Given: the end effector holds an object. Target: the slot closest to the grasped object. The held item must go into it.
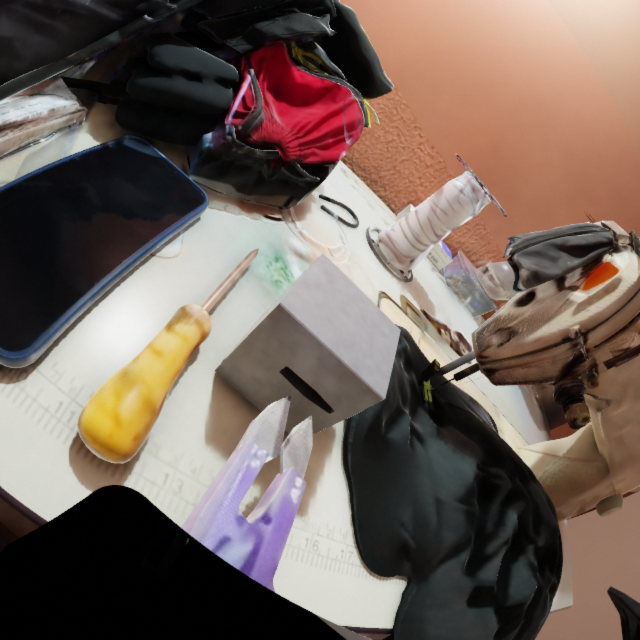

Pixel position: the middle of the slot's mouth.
(307, 391)
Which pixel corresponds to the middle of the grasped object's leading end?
(300, 405)
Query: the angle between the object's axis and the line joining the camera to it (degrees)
36.0°
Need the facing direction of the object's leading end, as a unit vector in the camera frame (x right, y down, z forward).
[0.21, -0.30, 0.93]
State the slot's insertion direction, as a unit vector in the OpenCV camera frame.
[0.31, -0.52, 0.79]
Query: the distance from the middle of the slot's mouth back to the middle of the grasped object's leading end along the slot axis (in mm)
9.0 mm
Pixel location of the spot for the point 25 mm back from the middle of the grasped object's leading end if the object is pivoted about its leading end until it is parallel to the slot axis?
(276, 452)
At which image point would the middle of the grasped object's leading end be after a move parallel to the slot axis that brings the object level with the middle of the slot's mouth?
(307, 391)
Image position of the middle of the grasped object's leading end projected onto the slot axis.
(300, 406)
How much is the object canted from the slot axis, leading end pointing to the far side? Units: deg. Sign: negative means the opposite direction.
16.1
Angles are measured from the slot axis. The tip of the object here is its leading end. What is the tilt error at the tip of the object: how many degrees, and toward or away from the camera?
16.1° away from the camera
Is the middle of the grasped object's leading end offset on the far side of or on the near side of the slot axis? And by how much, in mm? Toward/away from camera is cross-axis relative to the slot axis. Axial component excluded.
near side, 0.3 mm
